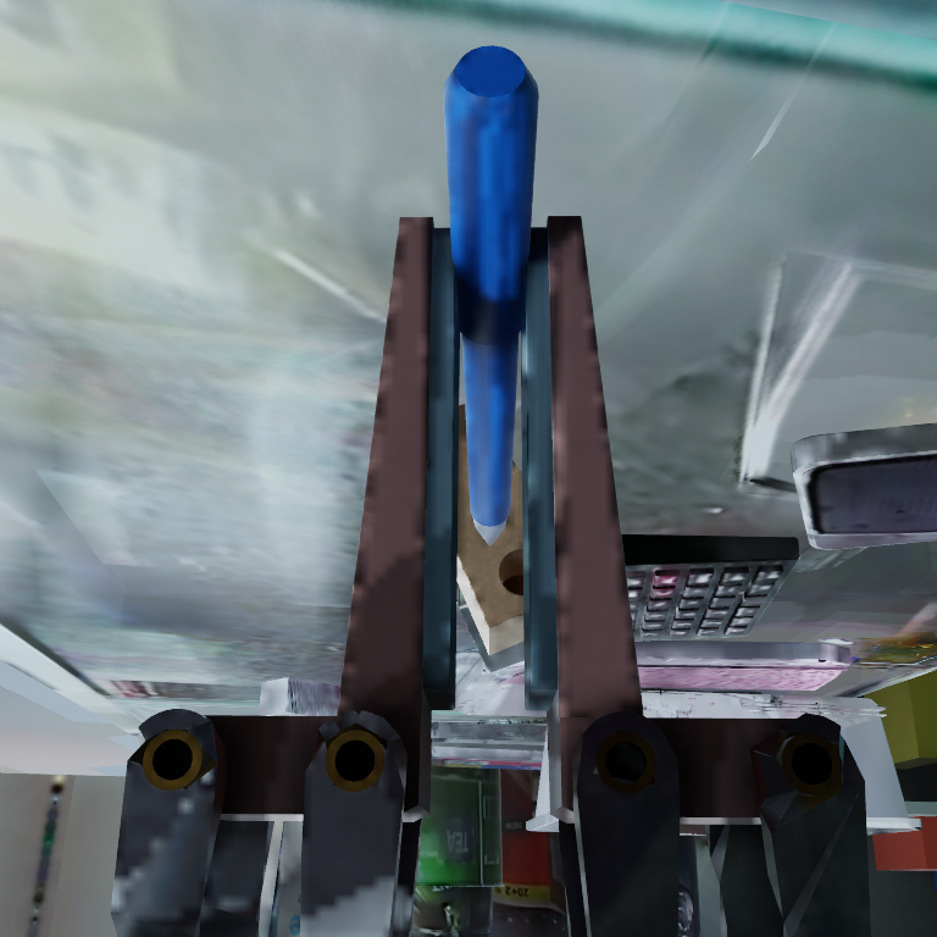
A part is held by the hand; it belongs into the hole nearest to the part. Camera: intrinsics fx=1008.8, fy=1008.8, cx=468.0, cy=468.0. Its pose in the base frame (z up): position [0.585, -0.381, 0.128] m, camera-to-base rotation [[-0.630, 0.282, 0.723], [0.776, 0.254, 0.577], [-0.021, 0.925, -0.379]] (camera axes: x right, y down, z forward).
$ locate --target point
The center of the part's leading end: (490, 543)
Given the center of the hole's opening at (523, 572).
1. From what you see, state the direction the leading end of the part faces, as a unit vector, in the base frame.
[0.76, 0.65, 0.03]
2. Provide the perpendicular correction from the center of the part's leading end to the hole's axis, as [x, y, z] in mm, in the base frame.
[-5.5, 6.5, -5.0]
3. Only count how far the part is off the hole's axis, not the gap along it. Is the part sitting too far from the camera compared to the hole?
No
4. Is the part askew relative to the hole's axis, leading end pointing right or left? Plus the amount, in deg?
0°
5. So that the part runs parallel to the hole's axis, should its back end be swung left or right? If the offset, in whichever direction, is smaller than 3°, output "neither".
neither
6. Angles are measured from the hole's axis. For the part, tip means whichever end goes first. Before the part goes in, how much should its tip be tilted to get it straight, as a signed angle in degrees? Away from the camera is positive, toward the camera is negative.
+2°
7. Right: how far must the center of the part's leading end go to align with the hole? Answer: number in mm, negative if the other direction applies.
8.4
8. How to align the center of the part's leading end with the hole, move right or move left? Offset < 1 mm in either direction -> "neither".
Right
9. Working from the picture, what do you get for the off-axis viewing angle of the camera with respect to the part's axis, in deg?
20°
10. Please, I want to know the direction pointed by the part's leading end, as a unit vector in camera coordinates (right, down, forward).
[0.02, 0.41, 0.91]
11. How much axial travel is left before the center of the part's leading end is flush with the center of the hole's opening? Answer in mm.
38.9 mm
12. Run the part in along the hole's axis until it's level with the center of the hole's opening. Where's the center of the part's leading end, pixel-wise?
(490, 589)
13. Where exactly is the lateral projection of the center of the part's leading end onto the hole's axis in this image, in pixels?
(527, 523)
